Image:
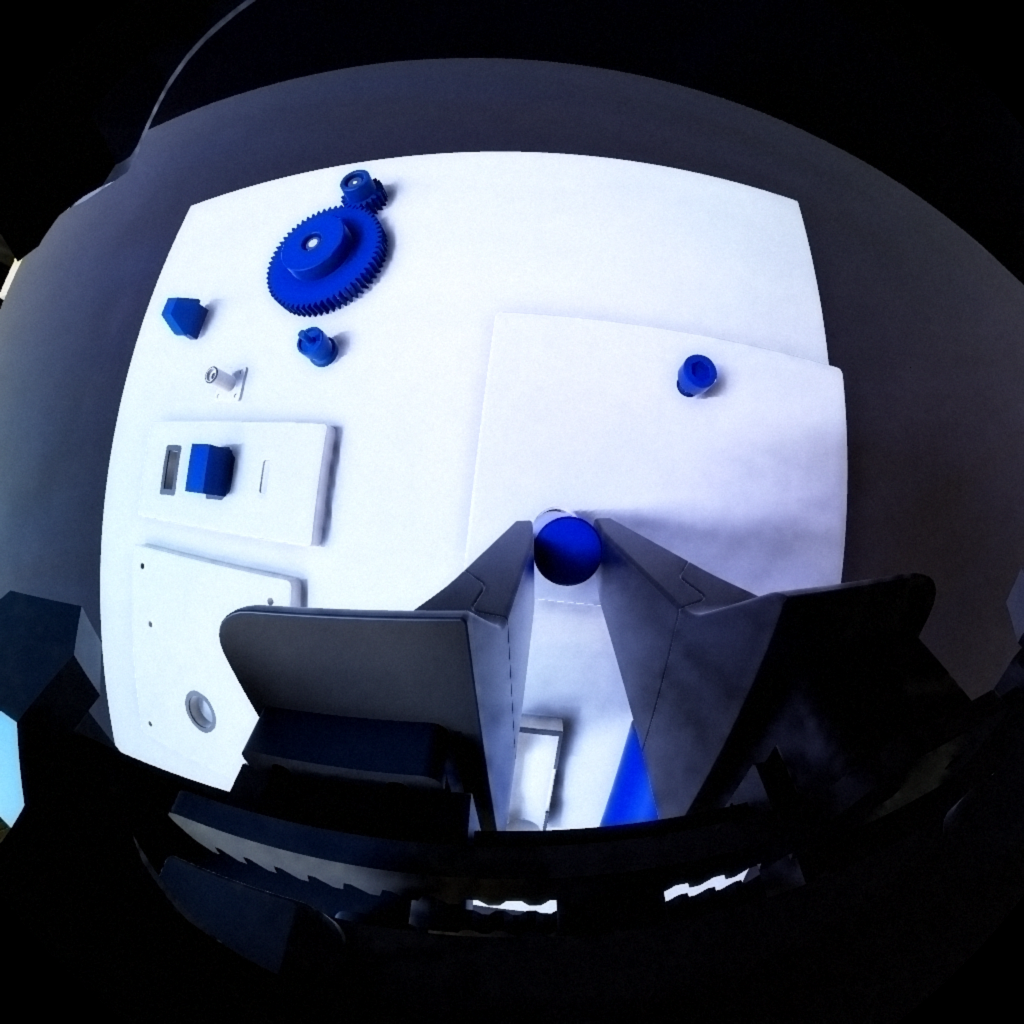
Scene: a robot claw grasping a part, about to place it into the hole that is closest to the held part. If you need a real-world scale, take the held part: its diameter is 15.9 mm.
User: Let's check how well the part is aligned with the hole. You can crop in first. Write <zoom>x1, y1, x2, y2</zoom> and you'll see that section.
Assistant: <zoom>500, 480, 610, 590</zoom>
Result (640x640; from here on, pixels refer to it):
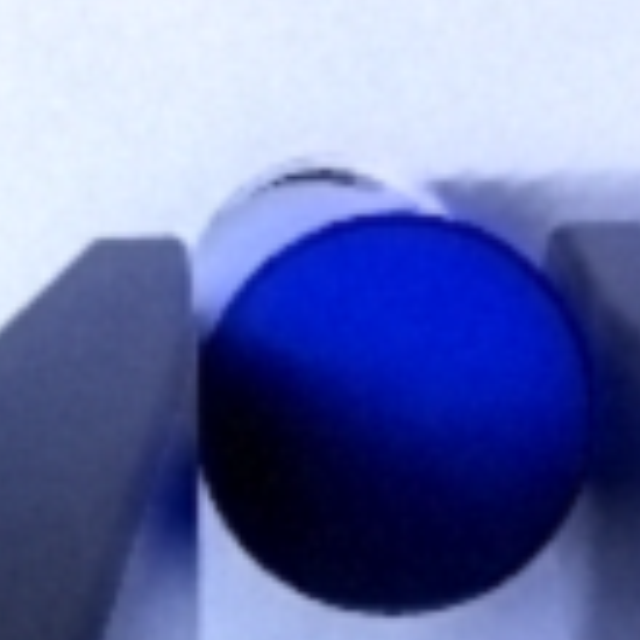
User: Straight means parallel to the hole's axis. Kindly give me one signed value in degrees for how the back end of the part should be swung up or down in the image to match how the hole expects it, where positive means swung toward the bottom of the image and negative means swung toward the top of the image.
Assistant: -5°
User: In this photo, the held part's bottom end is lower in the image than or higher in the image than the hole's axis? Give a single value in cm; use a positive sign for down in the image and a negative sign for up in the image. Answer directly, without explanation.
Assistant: 0.13
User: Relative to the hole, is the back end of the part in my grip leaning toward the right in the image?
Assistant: Yes
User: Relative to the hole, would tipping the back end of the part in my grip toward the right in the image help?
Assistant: No
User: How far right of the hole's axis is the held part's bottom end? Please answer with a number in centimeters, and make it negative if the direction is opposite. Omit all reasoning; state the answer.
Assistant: -0.15
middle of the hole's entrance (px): (333, 296)
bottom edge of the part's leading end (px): (308, 455)
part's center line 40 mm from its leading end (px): (375, 392)
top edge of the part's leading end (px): (309, 181)
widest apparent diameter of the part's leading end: 275 px
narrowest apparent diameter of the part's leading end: 271 px
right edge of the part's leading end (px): (445, 317)
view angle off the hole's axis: 2°
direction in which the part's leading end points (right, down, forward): [0.02, -0.03, 1.00]
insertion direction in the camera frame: [0.07, 0.06, 1.00]
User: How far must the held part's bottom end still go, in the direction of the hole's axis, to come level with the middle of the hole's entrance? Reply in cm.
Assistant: Unclear from nearly end-on: probably 0.00 to 1.10 cm. A look from the side would help.
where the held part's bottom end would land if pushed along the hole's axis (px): (307, 319)
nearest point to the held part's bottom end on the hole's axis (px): (335, 295)
